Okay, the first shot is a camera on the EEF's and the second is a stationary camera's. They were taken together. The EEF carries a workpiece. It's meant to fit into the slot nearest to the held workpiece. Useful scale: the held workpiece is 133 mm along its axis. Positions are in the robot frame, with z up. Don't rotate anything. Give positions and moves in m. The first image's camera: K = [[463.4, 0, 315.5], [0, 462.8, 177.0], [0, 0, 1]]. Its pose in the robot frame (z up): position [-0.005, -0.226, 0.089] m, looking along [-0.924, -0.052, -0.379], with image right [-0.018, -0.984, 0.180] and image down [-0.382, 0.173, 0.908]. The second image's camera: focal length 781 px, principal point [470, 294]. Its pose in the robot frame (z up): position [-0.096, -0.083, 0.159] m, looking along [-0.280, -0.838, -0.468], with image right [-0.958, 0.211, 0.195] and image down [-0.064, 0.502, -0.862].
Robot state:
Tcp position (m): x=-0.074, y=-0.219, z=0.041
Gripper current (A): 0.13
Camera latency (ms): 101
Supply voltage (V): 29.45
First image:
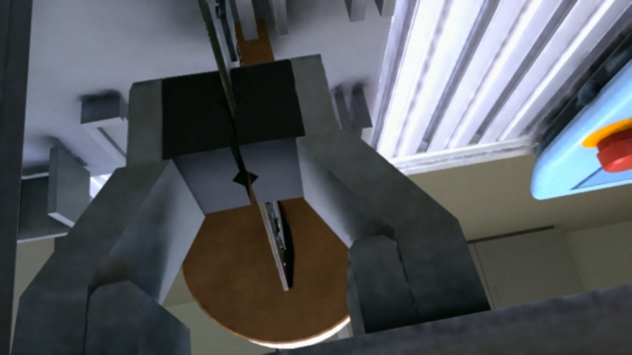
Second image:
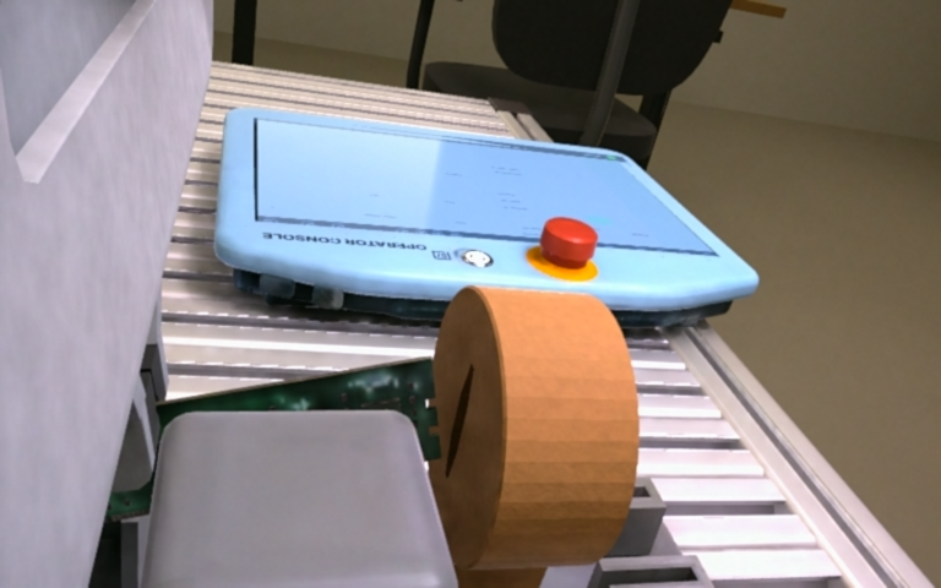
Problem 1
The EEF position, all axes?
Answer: x=-0.074, y=-0.219, z=0.041

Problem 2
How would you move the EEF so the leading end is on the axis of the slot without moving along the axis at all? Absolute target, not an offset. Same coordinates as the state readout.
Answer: x=-0.074, y=-0.219, z=0.037
